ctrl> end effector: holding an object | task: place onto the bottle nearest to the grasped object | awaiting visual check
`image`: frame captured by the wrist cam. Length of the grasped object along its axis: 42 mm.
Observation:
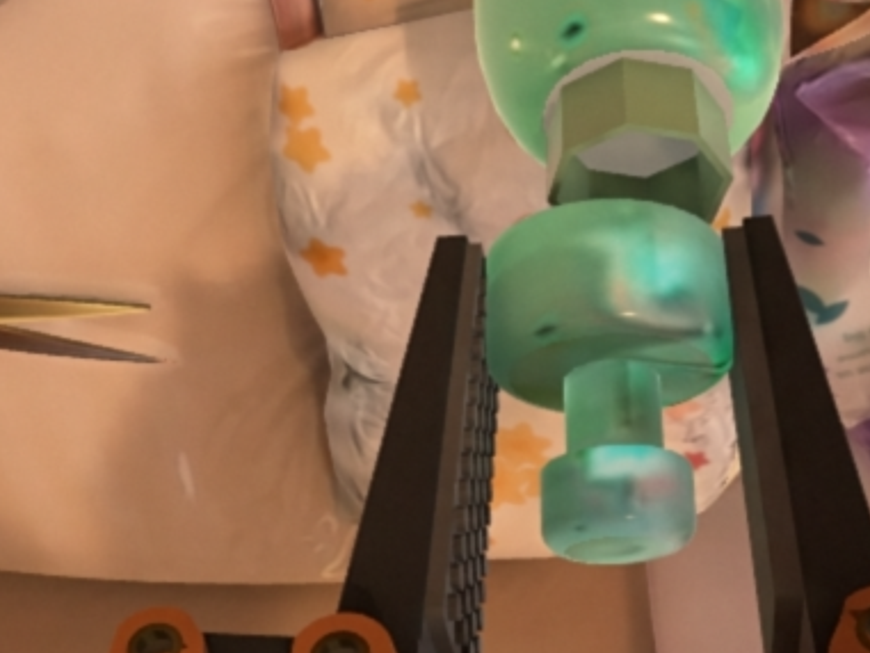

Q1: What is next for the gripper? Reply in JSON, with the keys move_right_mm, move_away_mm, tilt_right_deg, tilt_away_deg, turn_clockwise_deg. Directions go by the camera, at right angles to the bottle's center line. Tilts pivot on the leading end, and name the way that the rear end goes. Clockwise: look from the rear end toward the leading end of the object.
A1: {"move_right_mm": 5.5, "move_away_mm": 1.5, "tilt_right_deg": 0, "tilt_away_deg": -10, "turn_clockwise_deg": 0}
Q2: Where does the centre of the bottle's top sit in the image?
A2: [640, 190]
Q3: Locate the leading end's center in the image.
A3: [606, 259]
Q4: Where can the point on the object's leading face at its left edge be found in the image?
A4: [487, 265]
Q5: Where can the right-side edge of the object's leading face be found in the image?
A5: [725, 252]
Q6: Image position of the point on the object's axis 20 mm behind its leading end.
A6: [612, 390]
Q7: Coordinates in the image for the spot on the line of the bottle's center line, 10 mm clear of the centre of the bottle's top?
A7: [643, 241]
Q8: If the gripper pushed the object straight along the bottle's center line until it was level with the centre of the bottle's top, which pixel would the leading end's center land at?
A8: [603, 185]
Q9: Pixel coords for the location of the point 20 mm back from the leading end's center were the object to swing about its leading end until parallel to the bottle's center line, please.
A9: [610, 377]
